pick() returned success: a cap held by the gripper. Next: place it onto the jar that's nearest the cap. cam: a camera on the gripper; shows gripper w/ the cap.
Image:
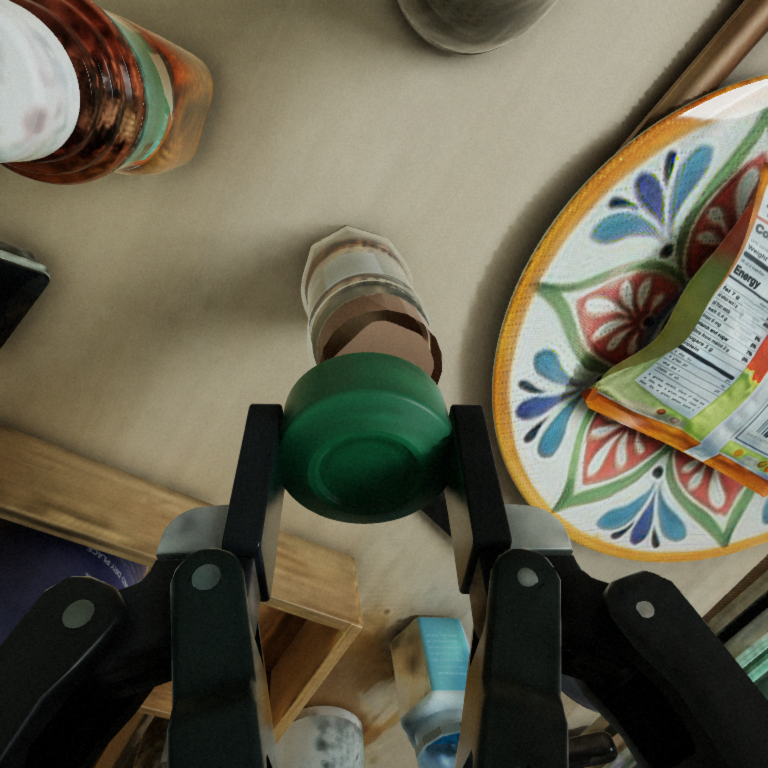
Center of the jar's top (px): [382, 371]
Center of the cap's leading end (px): [365, 419]
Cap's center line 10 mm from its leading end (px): [366, 446]
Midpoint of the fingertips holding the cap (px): [366, 428]
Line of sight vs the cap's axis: 40 deg
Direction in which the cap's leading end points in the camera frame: [-0.05, -0.59, 0.81]
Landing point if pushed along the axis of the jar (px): [357, 380]
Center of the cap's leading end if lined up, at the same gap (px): [393, 409]

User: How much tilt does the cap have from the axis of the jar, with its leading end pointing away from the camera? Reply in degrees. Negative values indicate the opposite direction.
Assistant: -10

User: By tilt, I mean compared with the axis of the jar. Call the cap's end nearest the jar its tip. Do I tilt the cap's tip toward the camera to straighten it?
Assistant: No.

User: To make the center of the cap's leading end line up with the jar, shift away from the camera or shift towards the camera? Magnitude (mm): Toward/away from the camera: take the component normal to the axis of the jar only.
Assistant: 0.7 mm towards

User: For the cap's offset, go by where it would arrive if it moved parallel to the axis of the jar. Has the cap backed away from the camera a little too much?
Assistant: Yes

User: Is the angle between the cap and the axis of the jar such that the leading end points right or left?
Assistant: Right

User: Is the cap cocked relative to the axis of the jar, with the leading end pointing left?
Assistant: No
